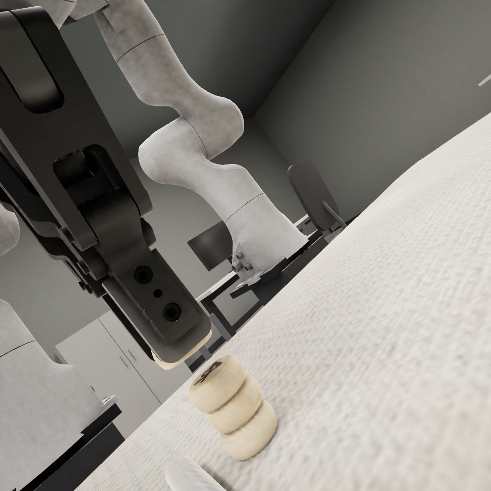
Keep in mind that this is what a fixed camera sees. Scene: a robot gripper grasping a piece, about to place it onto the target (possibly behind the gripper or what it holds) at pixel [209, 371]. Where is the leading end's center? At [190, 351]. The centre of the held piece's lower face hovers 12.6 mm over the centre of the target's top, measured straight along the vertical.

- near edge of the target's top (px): [213, 376]
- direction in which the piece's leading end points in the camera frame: [0.59, 0.81, -0.02]
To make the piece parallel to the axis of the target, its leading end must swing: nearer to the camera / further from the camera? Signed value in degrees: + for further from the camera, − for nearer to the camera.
-0.4
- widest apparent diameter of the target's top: 58 px
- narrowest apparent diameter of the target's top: 12 px
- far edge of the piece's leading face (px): [188, 348]
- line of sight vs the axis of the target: 78.1°
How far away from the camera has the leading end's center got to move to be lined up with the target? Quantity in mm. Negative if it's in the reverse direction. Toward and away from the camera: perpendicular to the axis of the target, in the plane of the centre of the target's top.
+5.8
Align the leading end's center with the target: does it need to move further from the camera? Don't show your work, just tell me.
yes
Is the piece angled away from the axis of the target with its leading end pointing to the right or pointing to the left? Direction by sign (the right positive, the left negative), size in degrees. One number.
-1.1
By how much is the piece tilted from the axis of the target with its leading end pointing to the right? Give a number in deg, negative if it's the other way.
-1.1
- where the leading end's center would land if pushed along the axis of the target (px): [208, 376]
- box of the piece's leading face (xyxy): [165, 333, 213, 371]
